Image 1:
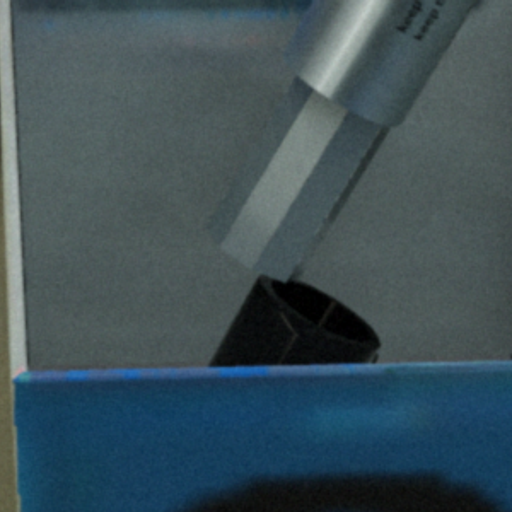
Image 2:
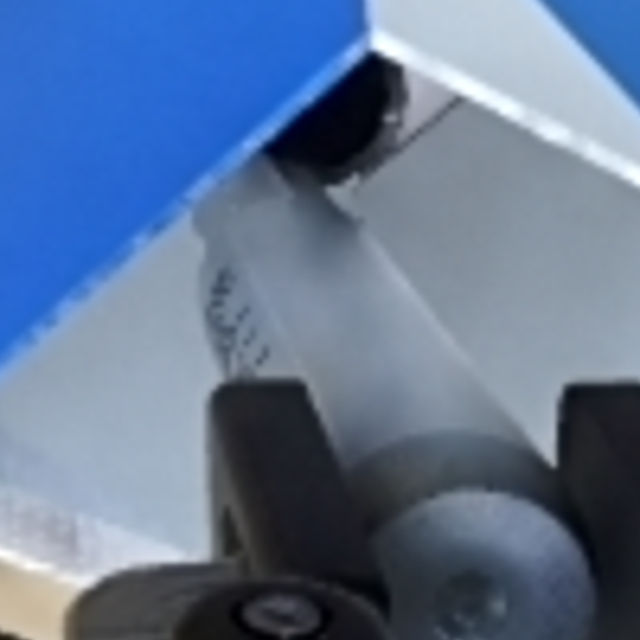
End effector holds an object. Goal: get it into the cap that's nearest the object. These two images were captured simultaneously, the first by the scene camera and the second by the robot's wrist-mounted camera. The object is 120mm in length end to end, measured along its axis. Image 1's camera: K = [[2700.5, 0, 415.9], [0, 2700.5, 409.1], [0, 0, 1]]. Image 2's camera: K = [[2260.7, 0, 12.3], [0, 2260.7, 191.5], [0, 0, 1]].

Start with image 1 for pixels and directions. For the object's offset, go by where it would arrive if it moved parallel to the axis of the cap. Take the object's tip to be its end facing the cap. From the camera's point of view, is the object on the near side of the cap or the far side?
The near side.
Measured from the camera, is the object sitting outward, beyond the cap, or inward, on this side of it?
Inward
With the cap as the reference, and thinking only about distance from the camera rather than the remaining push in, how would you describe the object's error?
Closer to the camera than the target
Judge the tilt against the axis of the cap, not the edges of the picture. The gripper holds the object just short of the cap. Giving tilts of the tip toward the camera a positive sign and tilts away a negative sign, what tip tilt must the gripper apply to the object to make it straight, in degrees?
+2°
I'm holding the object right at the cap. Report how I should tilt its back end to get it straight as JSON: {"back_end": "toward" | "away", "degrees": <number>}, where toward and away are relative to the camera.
{"back_end": "away", "degrees": 2}
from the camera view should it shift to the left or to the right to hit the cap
to the right
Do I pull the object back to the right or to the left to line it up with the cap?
right
